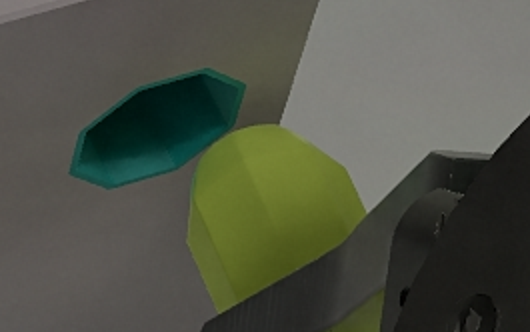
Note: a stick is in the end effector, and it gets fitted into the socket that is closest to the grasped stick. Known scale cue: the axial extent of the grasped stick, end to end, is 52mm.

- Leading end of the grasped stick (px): (246, 161)
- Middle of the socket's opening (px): (157, 129)
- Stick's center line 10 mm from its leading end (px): (275, 225)
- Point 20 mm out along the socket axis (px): (229, 270)
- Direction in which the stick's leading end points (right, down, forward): [-0.32, -0.70, 0.64]
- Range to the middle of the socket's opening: 54.8 cm
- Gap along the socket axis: 4.9 mm
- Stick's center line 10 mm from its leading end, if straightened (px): (282, 231)
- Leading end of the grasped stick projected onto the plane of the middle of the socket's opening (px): (229, 128)

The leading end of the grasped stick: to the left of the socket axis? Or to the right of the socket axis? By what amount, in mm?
7.4 mm right

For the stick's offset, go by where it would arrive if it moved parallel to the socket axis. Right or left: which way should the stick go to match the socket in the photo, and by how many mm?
Left, 7.4 mm

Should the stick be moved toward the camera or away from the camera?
toward the camera

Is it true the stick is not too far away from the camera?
No

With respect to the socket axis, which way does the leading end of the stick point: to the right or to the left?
Right

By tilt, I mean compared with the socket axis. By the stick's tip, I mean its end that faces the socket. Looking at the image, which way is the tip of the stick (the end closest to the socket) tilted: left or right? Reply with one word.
right

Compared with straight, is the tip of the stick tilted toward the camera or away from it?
The tip is tilted 10.9° away from the camera.
